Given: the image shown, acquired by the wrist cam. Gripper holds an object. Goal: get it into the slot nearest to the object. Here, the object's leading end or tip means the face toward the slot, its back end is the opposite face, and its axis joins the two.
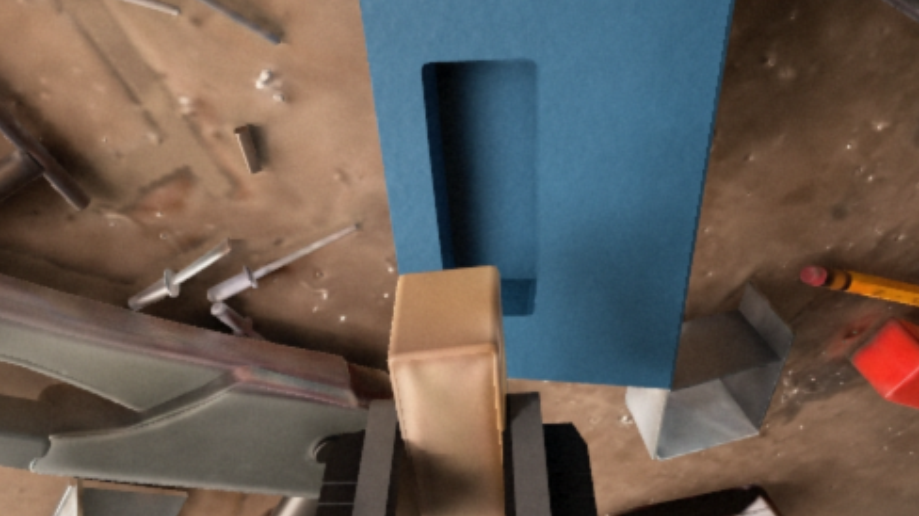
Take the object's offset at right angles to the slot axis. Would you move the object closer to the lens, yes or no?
Yes
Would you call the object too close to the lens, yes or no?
No
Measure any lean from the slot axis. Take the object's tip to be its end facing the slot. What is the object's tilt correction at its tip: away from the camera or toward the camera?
The tip needs 4.9° toward the camera.
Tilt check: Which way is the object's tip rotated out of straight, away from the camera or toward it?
The tip is rotated 4.9° away from the camera.
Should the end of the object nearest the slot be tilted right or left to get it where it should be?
right
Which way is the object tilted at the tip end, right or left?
Left
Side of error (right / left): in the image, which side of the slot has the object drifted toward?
Right
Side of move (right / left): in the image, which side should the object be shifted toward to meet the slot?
Left
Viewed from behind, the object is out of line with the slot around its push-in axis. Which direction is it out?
Counterclockwise
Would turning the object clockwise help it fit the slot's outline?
Yes.
